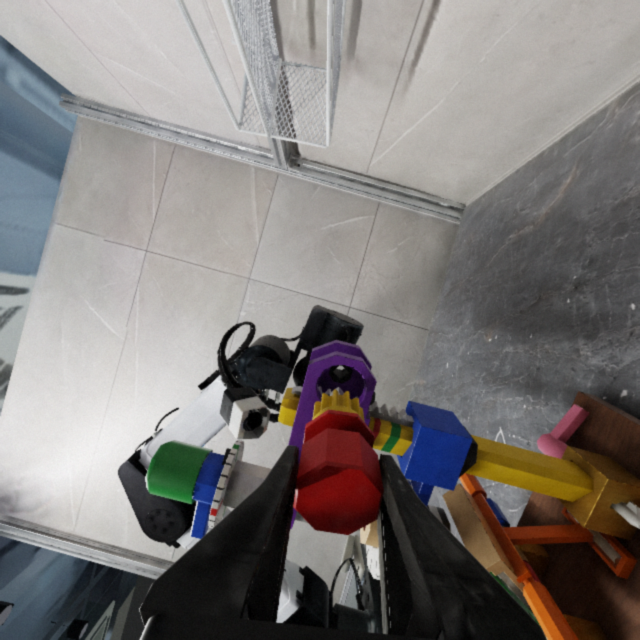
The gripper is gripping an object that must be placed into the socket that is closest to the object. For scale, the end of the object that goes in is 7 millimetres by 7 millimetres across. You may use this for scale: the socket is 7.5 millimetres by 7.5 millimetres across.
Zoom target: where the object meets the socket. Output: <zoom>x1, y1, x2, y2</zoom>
<zoom>290, 340, 390, 440</zoom>
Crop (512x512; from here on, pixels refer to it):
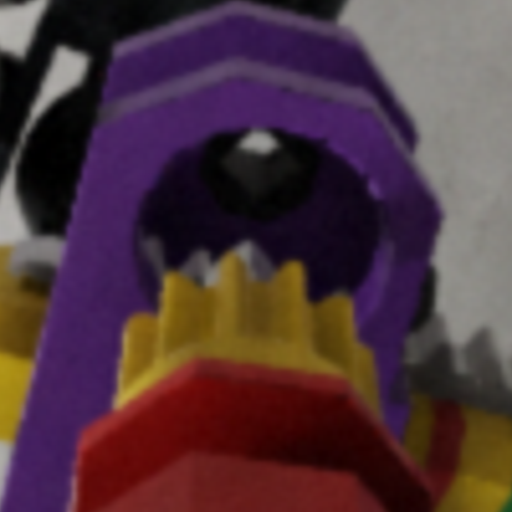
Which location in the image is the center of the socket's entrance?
x=259, y=165
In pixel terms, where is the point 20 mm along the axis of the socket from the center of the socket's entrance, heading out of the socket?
x=261, y=221
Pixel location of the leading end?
x=246, y=261
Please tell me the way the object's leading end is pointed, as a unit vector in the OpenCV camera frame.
[0.05, -0.28, 0.96]
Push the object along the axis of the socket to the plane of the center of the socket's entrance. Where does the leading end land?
x=245, y=196
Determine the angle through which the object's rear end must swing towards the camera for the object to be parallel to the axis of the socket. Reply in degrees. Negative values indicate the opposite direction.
+6
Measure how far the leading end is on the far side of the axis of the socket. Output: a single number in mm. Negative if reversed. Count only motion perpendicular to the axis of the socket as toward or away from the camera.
+4.3
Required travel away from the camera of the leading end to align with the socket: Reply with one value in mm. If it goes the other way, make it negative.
-4.3
